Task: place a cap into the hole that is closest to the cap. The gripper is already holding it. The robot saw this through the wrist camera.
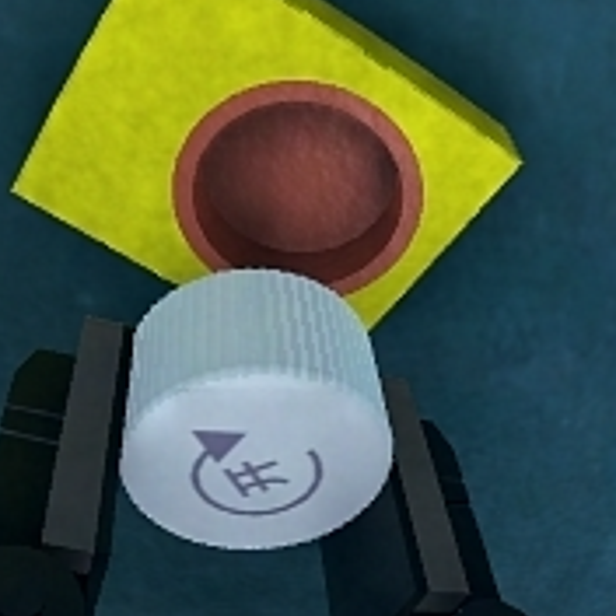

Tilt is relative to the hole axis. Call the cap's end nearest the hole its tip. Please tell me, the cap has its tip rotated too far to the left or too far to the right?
Too far to the left.
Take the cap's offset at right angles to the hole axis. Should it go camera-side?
Yes.
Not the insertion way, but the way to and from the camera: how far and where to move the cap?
9 mm closer to the camera
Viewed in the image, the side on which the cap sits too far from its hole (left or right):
Left
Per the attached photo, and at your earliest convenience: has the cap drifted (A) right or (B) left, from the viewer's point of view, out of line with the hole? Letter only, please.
B
